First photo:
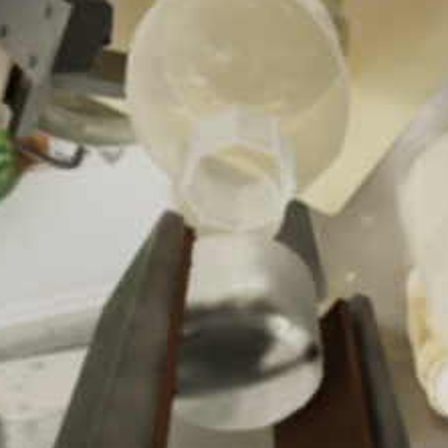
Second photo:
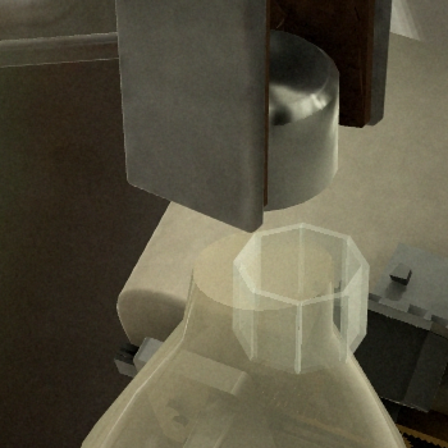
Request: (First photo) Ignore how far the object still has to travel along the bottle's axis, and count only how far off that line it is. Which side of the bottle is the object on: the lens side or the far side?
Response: the far side
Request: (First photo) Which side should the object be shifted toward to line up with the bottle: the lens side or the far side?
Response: the lens side
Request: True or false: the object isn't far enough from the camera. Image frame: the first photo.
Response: False
